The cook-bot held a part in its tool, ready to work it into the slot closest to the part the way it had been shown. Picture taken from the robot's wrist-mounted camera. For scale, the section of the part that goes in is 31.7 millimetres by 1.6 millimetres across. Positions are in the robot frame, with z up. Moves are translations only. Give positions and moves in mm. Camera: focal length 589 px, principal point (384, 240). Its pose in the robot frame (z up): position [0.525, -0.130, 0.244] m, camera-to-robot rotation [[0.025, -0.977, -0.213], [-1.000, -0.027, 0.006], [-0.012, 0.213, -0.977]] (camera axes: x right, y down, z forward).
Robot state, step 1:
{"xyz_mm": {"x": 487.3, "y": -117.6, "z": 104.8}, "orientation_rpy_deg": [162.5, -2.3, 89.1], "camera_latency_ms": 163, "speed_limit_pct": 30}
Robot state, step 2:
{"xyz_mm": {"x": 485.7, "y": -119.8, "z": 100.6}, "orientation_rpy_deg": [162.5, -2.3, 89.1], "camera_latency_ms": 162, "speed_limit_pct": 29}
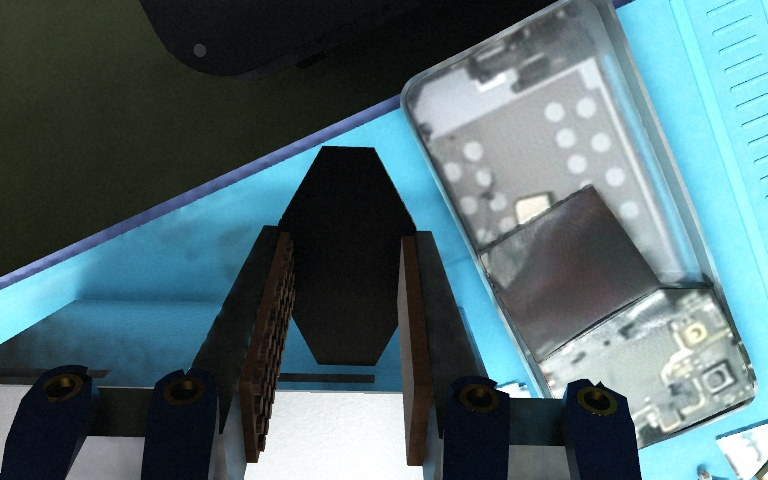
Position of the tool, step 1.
{"x": 487.3, "y": -117.6, "z": 104.8}
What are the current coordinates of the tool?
{"x": 485.7, "y": -119.8, "z": 100.6}
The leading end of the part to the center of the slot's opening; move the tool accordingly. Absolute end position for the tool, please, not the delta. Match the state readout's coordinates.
{"x": 481.4, "y": -110.0, "z": 101.4}
